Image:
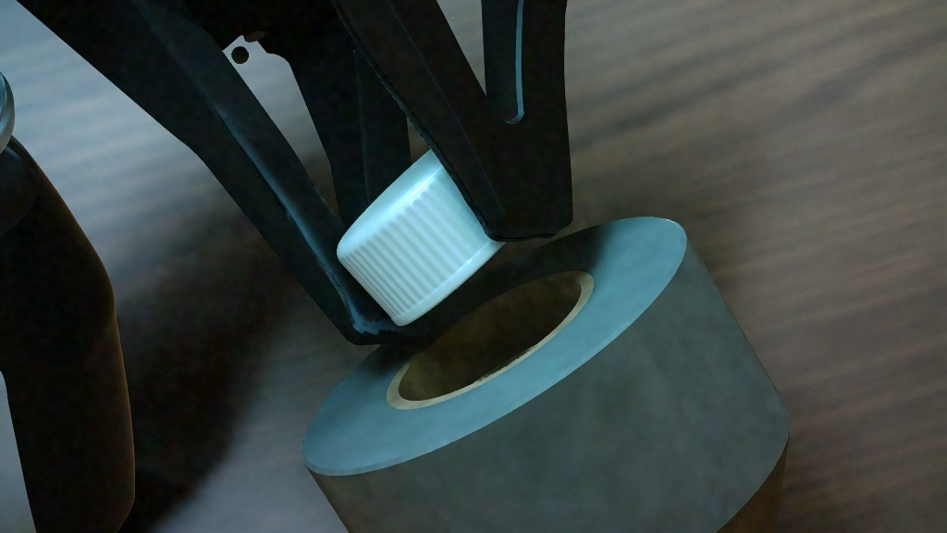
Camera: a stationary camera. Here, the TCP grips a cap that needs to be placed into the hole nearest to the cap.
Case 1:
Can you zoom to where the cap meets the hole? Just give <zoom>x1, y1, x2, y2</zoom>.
<zoom>230, 103, 660, 533</zoom>
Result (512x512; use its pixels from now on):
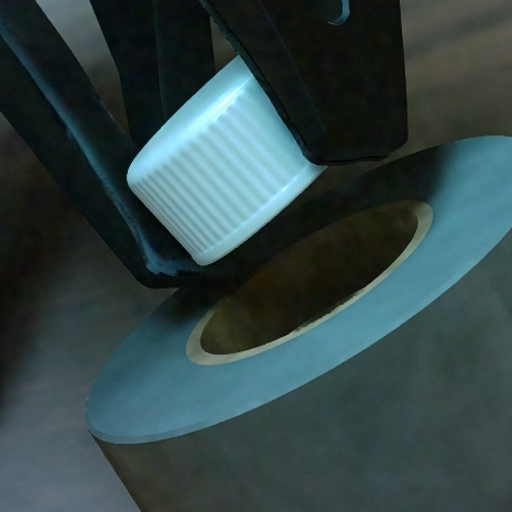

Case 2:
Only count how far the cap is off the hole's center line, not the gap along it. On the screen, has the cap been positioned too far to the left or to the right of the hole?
It has been positioned too far to the right.

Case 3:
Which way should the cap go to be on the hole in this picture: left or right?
left
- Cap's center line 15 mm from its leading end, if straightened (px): (227, 84)
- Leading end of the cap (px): (287, 183)
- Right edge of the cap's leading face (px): (376, 100)
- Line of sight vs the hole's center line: 73.4°
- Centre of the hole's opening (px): (308, 280)
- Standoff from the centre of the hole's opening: 10.8 mm
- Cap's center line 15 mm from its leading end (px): (206, 97)
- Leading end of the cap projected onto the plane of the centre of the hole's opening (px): (330, 253)
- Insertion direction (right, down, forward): [0.50, 0.82, 0.26]

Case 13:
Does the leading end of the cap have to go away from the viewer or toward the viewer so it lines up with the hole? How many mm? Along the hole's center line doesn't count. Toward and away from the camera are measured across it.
Toward, 5.2 mm

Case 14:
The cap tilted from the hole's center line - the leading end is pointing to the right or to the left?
Right

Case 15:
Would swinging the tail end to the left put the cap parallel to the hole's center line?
No

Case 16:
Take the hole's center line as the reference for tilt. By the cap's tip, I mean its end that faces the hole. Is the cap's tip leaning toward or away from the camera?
It's leaning toward the camera.
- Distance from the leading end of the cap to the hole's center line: 6.7 mm
